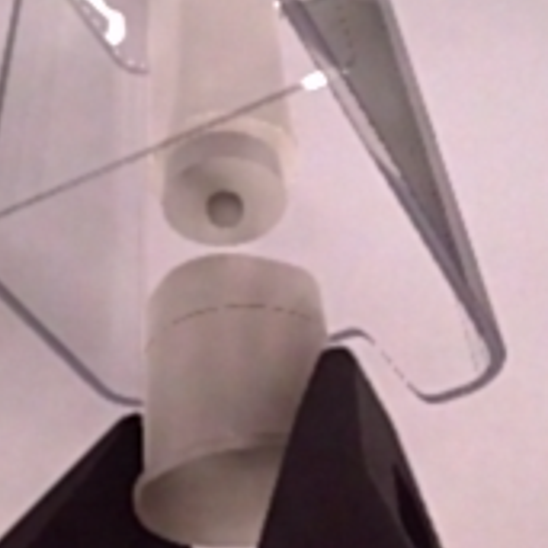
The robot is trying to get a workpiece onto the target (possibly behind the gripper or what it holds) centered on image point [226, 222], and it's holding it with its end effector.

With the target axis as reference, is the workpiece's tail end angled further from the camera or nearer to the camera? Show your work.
If it were straight, the workpiece would be seen about 51° from end-on
It's seen about 57° from end-on
Its tail end leans 57 - 51 = 6° further from the camera, so its leading end points nearer to the camera
So: Further

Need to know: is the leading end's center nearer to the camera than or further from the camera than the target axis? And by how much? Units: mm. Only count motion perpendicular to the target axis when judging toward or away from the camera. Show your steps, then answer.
Leading end at (231, 305), target at (226, 222)
Gap along the axis ≈ 17.8 mm
Pushed straight on, it lands at (223, 209)
Its miss has a component of 13.1 px nearer to the camera
Scale that way ≈ 4.72 px/mm
Offset = 13.1 / 4.72 = 2.8 mm
So: 2.8 mm nearer
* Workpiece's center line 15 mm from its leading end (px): (241, 411)
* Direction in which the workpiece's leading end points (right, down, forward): [-0.06, -0.67, 0.74]
